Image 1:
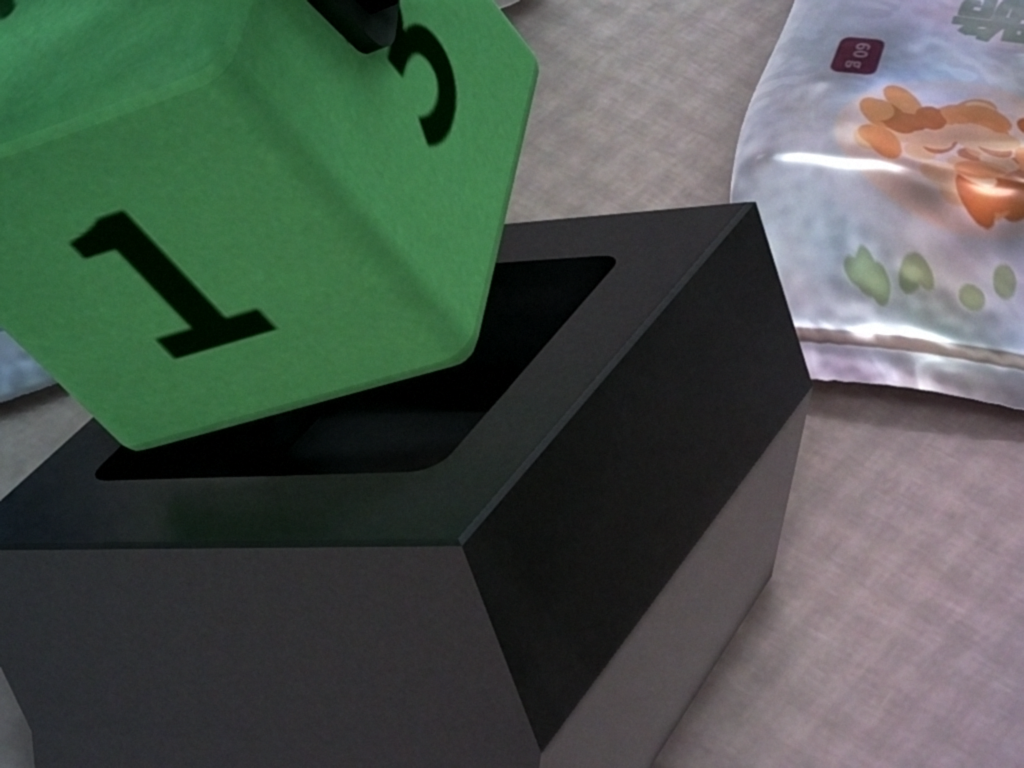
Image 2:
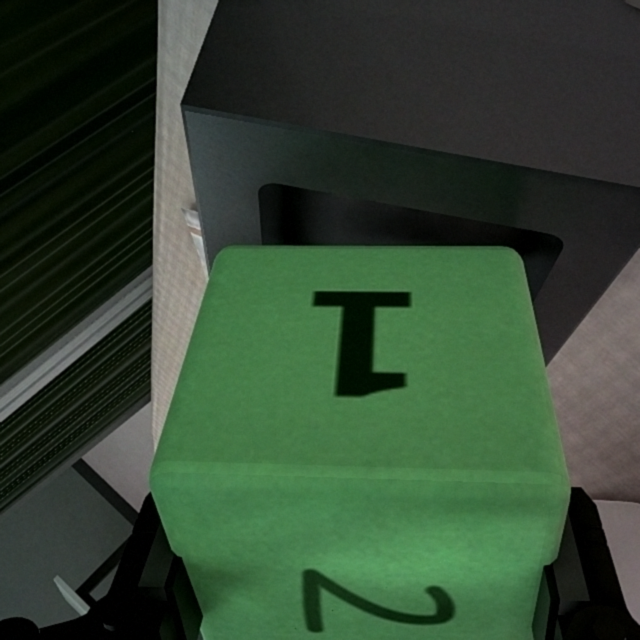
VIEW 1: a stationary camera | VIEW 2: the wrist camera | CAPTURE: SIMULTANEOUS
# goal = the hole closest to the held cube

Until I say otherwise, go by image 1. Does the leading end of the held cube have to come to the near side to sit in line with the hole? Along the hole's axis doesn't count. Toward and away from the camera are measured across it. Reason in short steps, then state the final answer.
Image 1: leading end at [340, 258], hole at [358, 364]
Image 2: leading end at [371, 350], hole at [395, 287]
Let g be the gap along the axis, d the offset away from image 1's camera, and s the offset to the right in image 1
s ≈ 3.6 mm
In image 1 it looks 17.9 mm out along the axis: 0.93 g + 0.38 d = 17.9
In image 2 it looks -3.4 mm across the axis (right is positive): 0.61 d - 0.8 s = -3.4
Solving: g = 19.6 mm, d = -0.9 mm
So: No

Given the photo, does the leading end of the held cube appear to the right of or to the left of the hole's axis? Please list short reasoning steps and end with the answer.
Leading end at [340, 258], hole at [358, 364]
Gap along the axis ≈ 19.7 mm
Pushed straight in, it lands at [378, 358]
Its miss has a component of 20.8 px right
Scale that way ≈ 5.77 px/mm
Offset = 20.8 / 5.77 = 3.6 mm
So: Right

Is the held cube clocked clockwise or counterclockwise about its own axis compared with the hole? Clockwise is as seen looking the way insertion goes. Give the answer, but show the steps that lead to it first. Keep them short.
Across its leading end, its midline runs from [177, 308] to [516, 204]
Matched to the hole, that would run from [186, 285] to [508, 228]
So it's rolled about 9° counterclockwise
So: Counterclockwise

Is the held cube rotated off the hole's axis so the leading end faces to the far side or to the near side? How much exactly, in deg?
14° to the far side

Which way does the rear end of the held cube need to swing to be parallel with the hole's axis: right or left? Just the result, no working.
Right

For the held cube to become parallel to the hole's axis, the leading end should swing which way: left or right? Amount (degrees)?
17° left

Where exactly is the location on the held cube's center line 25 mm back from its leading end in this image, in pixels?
[254, 161]

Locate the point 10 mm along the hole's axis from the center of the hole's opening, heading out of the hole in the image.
[338, 313]

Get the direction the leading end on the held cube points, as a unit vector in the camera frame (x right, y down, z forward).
[0.53, 0.61, 0.60]

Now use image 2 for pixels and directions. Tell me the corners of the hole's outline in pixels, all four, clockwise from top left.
[258, 179], [577, 238], [496, 366], [263, 321]

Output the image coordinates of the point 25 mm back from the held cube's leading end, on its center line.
[368, 421]

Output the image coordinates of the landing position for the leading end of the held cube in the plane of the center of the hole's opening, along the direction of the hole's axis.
[382, 287]

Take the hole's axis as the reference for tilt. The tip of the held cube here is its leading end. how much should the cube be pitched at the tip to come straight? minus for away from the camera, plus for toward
+21°

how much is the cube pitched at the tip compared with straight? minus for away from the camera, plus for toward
-21°
